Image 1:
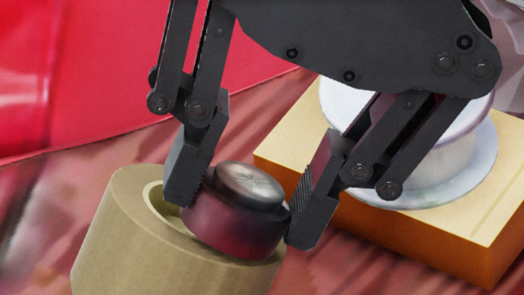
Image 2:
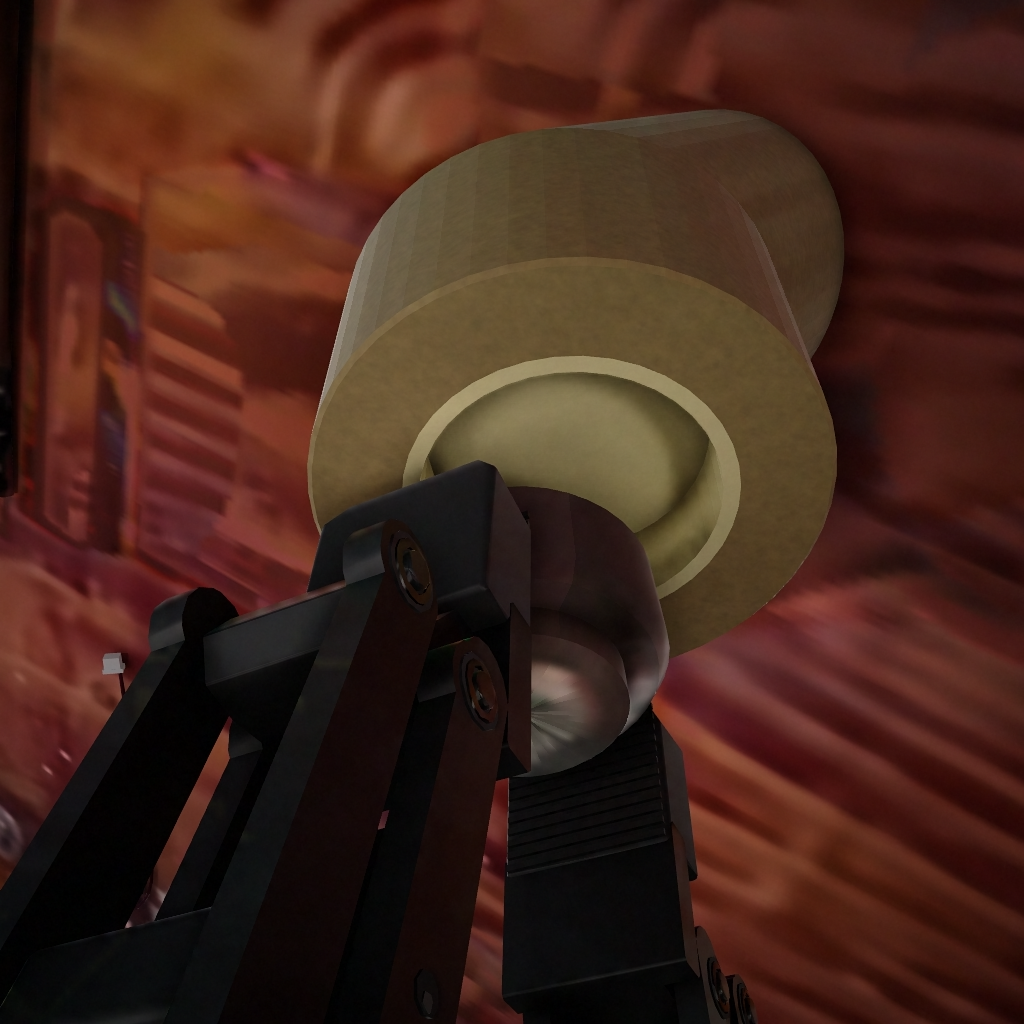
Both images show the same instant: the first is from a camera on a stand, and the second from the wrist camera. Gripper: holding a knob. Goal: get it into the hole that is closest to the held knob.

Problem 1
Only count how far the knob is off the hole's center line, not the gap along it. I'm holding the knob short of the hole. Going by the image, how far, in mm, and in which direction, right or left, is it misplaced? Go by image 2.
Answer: 5.7 mm, left
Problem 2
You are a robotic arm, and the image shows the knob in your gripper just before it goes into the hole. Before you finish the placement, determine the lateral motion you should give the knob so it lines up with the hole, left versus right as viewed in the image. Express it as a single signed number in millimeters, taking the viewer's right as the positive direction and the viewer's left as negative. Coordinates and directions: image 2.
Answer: +5.7 mm
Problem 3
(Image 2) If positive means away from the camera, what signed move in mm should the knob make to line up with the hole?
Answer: -10.4 mm
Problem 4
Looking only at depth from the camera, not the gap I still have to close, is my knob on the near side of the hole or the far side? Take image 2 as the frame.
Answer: It's on the far side.
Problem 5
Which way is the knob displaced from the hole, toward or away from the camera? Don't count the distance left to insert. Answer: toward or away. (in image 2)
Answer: away
